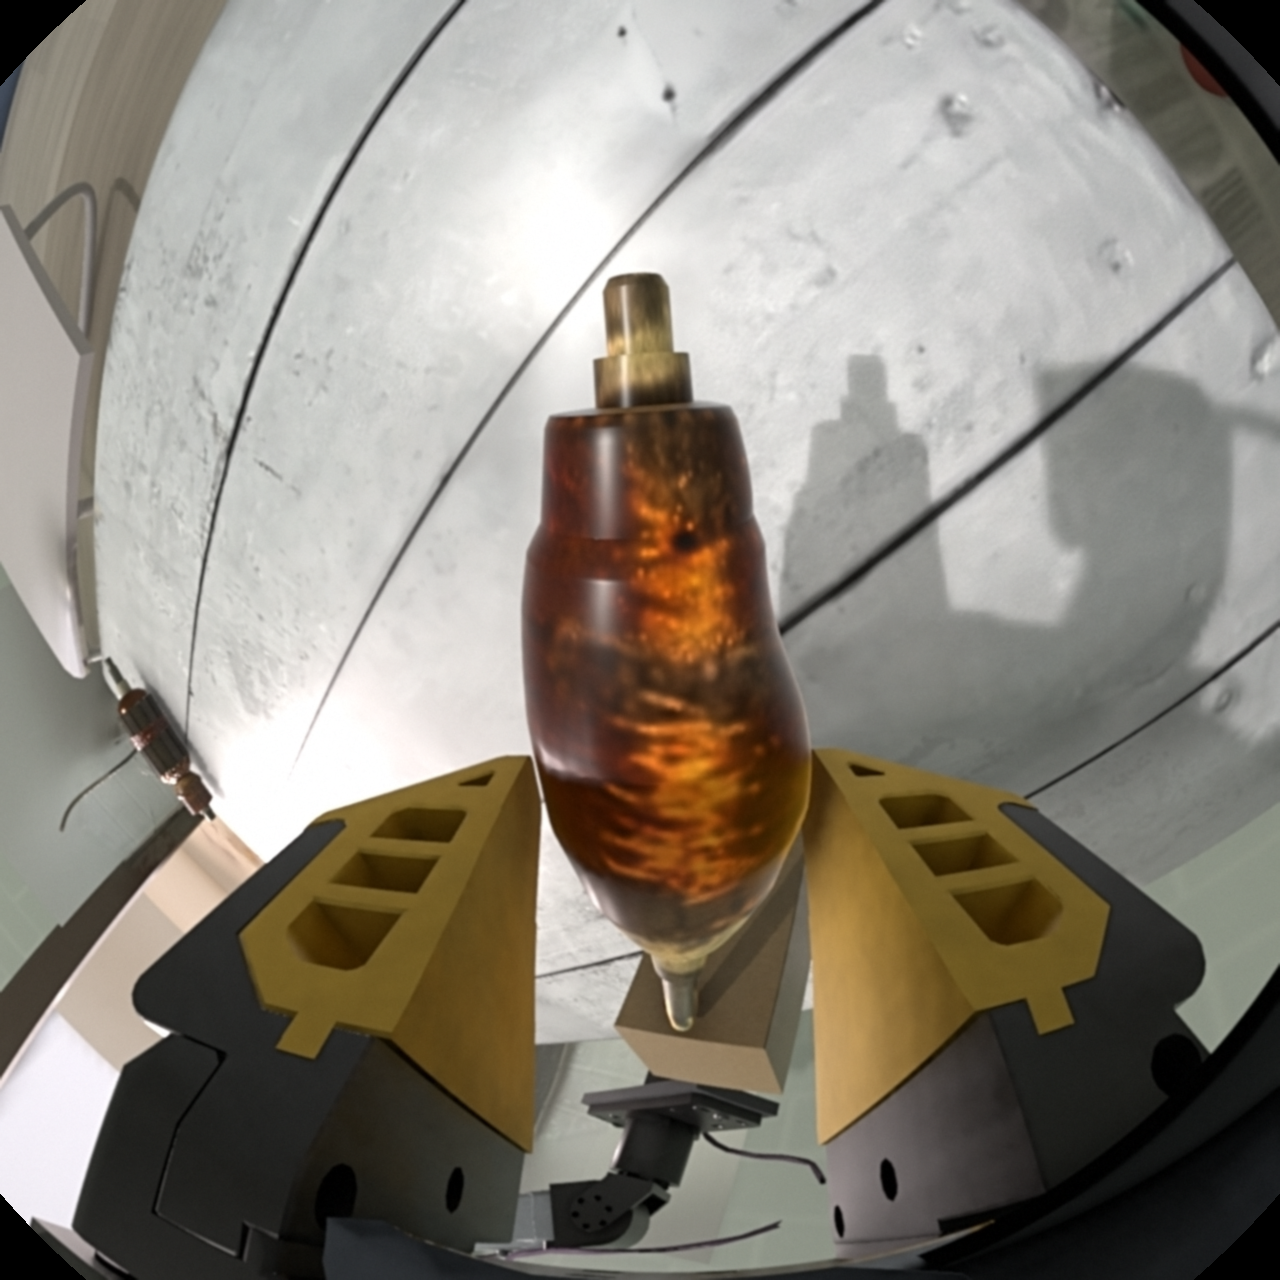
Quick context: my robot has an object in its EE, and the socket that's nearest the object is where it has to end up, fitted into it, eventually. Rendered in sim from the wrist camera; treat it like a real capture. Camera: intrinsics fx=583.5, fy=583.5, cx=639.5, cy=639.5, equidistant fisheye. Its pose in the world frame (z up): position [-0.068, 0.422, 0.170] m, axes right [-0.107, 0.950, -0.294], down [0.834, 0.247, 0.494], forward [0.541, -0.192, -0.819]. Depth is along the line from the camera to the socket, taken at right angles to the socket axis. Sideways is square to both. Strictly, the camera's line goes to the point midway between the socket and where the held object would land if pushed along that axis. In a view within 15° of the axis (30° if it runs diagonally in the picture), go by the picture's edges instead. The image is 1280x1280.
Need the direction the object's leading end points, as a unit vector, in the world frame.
[0.97, 0.22, 0.07]
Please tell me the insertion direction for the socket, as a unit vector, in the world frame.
[0.91, 0.41, 0.00]
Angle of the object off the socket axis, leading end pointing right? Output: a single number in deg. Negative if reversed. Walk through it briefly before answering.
Leading end at (683,1022)
50 mm back along its center line: (673,905)
If it were straight, that would be at (619,913)
The difference has a component of 50.7 px right
At about 5.26 px/mm, that's 50.7 / 5.26 = 9.6 mm
Its rear end leans asin(9.6 / 50) = 11° that way, so its leading end points left
Answer: -11
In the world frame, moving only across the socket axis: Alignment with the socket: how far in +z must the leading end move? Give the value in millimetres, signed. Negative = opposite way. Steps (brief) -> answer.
Move right ≈ 2.2 mm, along [-0.31, 0.69, -0.65]
Move away from the camera ≈ 7.0 mm, along [0.27, -0.59, -0.76]
z: 2.2 × -0.65 + 7.0 × -0.76 = -6.8 mm
Answer: -6.8
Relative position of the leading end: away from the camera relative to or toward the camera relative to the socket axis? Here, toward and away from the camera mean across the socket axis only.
Toward
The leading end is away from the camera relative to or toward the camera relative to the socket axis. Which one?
Toward
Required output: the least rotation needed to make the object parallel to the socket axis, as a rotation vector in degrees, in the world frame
[-2, 4, 11]
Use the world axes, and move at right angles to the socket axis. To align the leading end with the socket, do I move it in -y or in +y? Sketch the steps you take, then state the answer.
Move right ≈ 2.2 mm, along [-0.31, 0.69, -0.65]
Move away from the camera ≈ 7.0 mm, along [0.27, -0.59, -0.76]
y: 2.2 × 0.69 + 7.0 × -0.59 = -2.6 mm
Answer: -y
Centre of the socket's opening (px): (680,1001)
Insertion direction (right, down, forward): [0.29, 0.86, 0.41]
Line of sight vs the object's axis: 27°
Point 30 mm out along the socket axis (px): (647,942)
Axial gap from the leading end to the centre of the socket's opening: 1.3 mm
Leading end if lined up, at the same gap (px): (679,998)
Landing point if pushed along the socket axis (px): (684,1024)
